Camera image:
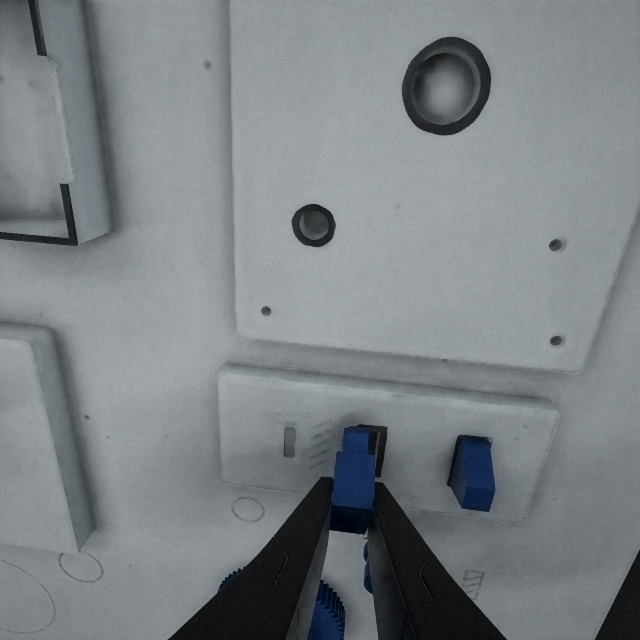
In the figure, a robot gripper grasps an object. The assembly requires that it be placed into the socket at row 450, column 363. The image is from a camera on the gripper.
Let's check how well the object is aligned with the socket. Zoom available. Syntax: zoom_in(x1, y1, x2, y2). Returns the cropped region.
zoom_in(220, 360, 430, 570)
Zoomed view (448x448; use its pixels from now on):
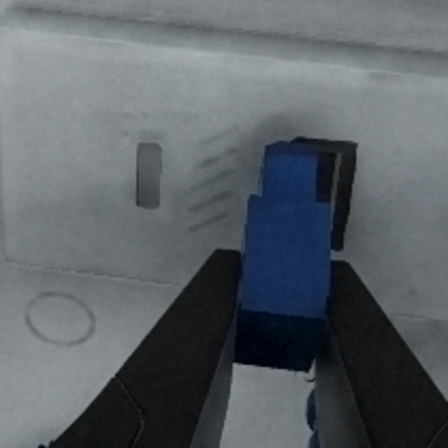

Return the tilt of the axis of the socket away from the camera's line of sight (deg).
40°

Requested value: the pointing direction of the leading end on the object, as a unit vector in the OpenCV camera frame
[0.10, -0.72, 0.68]

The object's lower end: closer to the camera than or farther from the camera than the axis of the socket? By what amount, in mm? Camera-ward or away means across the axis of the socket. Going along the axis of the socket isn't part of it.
closer, 10 mm

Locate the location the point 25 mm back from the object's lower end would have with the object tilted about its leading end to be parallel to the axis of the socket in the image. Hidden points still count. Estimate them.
(277, 287)

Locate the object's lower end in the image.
(285, 168)

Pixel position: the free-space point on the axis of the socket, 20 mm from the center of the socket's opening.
(303, 281)

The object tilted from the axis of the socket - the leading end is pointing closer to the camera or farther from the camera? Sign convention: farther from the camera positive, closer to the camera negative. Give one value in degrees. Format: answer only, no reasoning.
-23

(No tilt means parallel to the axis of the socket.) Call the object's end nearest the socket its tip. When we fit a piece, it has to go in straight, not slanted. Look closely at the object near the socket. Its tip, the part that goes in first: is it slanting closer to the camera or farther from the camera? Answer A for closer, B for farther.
A

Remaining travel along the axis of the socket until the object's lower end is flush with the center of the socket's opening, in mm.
7 mm

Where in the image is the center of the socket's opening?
(307, 193)
